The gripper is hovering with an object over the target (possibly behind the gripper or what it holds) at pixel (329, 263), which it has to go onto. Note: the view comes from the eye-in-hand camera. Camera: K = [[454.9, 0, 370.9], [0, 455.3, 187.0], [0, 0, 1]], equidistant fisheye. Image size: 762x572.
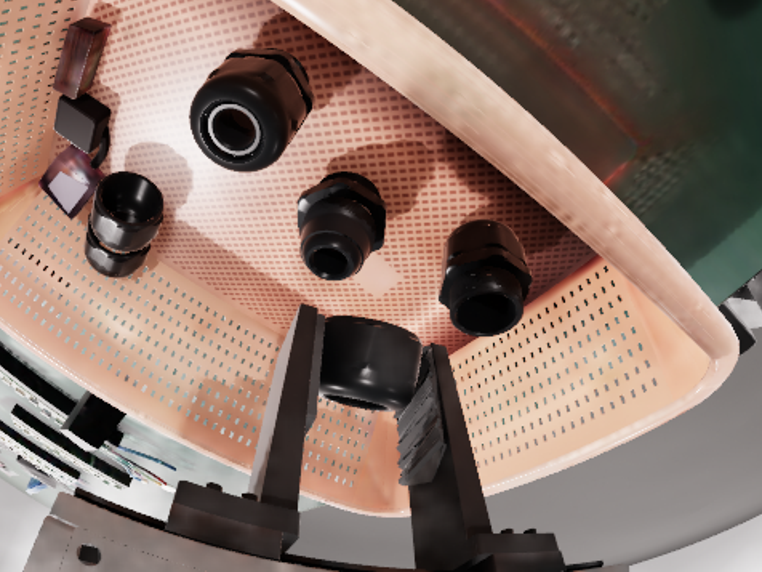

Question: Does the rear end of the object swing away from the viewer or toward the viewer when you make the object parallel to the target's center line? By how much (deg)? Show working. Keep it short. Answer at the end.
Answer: If it were straight, the object would be seen about 53° from end-on
It's seen about 74° from end-on
Its rear end leans 74 - 53 = 21° away from the viewer, so its leading end points toward the viewer
So: toward, 21°
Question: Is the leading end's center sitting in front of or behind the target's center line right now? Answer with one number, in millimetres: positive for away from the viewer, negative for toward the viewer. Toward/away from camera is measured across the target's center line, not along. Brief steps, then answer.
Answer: Leading end at (370, 334), target at (329, 263)
Gap along the axis ≈ 28.1 mm
Pushed straight on, it lands at (379, 280)
Its miss has a component of 5.5 px away from the viewer
Scale that way ≈ 1.72 px/mm
Offset = 5.5 / 1.72 = 3.2 mm
So: 3.2
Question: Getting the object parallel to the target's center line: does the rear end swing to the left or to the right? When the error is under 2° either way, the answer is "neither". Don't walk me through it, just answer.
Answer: neither
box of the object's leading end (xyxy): [319, 314, 422, 349]
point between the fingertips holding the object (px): (361, 354)
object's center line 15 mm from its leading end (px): (362, 372)
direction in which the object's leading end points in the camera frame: [0.20, -0.81, 0.56]
